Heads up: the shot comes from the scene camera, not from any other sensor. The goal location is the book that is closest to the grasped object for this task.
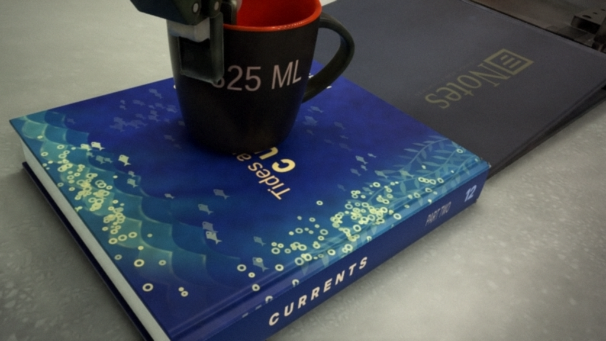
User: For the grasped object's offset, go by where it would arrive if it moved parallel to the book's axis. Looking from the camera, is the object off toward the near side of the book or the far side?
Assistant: Far side

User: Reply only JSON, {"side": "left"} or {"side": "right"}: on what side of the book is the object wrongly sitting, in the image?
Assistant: {"side": "left"}

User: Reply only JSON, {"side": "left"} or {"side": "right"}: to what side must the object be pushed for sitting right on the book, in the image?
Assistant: {"side": "right"}

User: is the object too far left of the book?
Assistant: yes
